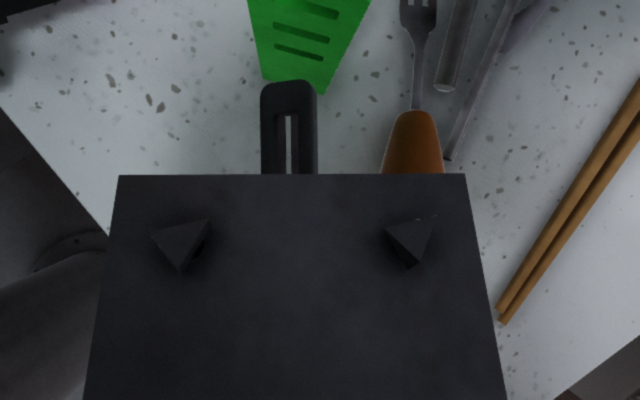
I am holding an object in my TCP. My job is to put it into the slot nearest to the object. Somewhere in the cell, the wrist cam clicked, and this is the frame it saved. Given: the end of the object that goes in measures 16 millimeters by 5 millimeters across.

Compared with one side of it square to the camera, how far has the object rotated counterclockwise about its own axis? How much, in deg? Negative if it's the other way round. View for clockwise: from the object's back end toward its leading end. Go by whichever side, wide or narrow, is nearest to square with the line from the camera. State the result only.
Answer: +24
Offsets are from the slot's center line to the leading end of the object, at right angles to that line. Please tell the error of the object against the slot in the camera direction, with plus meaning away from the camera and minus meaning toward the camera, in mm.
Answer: -3.6 mm
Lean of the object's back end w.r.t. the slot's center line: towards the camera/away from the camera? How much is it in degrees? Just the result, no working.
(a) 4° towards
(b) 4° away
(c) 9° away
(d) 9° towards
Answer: a
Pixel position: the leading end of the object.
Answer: (288, 82)
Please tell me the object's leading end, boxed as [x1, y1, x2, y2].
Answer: [261, 76, 314, 87]
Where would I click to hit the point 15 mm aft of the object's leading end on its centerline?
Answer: (288, 136)
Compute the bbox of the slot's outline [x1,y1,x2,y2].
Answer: [272, 20, 330, 44]
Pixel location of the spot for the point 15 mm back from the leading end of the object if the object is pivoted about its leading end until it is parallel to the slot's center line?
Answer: (275, 135)
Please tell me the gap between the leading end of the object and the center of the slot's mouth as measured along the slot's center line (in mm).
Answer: 15.4
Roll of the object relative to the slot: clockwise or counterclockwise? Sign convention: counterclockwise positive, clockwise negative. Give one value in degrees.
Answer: +26
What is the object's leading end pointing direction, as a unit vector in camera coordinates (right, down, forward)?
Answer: [-0.02, -1.00, 0.00]
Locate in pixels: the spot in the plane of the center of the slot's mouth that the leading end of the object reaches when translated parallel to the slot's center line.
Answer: (300, 28)
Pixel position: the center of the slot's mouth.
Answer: (301, 33)
